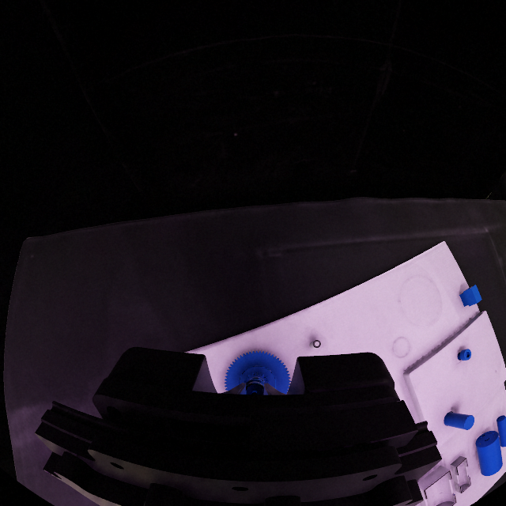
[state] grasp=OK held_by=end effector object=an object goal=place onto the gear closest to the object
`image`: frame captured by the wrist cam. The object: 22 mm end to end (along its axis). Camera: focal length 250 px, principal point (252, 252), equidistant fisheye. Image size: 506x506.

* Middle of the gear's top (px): (256, 386)
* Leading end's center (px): (255, 388)
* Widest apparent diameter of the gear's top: 19 px
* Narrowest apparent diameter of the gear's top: 18 px
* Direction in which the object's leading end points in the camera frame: [0.03, 0.34, 0.94]
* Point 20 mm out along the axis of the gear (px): (255, 389)
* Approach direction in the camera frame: [0.04, 0.41, 0.91]
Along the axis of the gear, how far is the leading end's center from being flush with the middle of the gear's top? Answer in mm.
Can't tell exactly from nearly end-on: roughly 19 to 41 mm. A look from the side would help.
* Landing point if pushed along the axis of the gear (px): (256, 384)
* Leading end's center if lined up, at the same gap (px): (254, 391)
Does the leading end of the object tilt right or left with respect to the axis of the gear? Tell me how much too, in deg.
1 degree left
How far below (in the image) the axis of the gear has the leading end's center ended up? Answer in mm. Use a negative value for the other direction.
-2.0
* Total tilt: 4 degrees
